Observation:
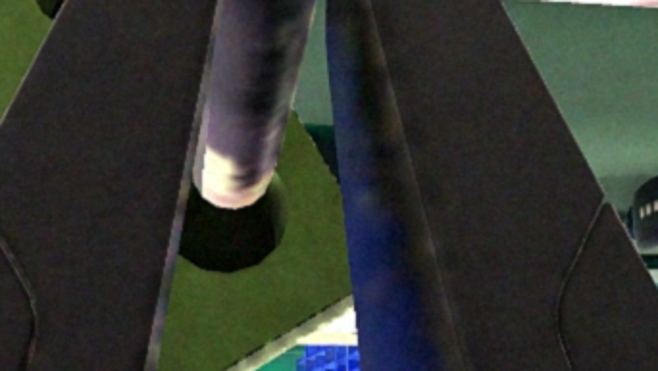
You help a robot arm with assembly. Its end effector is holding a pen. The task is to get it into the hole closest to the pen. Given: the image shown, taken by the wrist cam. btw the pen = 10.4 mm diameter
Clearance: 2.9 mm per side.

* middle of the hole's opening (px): (226, 209)
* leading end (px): (231, 174)
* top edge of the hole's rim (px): (230, 148)
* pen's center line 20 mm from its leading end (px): (242, 111)
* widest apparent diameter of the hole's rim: 129 px
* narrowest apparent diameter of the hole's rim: 122 px
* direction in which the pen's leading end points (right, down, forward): [-0.19, 0.45, 0.87]
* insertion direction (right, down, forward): [-0.19, 0.36, 0.91]
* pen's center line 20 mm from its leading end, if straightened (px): (240, 128)
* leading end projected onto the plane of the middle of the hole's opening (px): (228, 189)
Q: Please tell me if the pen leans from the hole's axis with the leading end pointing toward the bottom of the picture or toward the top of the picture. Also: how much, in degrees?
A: 5.8° down
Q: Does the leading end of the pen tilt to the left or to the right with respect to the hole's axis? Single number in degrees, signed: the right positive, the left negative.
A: -0.2
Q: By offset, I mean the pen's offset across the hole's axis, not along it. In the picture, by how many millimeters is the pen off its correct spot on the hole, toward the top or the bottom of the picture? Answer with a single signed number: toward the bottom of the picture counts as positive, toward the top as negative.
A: -3 mm
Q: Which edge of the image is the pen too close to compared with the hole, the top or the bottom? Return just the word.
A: top
